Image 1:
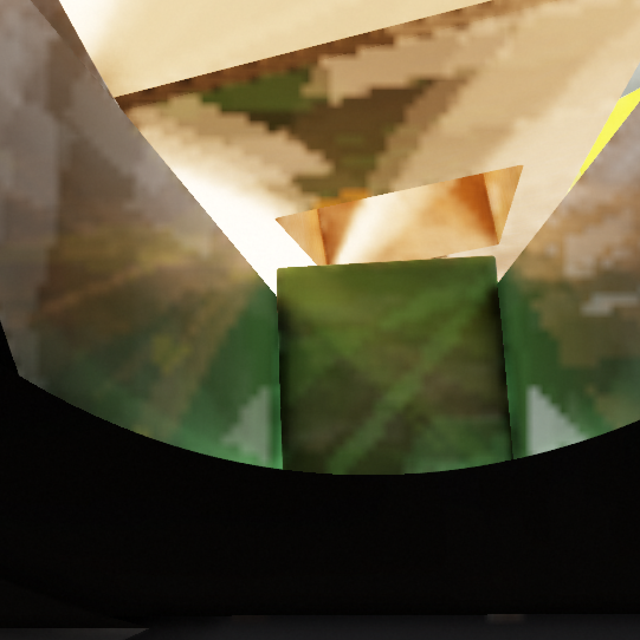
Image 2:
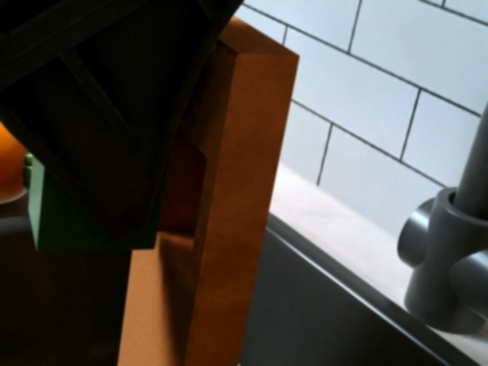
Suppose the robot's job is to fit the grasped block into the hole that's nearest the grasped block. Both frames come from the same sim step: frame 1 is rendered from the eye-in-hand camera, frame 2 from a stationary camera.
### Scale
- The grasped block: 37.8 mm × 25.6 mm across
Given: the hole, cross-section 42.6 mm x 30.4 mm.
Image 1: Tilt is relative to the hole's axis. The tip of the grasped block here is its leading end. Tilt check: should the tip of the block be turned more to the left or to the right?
left
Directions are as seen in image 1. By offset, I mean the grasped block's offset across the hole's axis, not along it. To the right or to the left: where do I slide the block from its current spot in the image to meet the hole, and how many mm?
To the right, 4.7 mm
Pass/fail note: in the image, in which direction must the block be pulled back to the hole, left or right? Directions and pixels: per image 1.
Right
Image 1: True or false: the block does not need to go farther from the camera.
False
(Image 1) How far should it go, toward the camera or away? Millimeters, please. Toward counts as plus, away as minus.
-4.0 mm
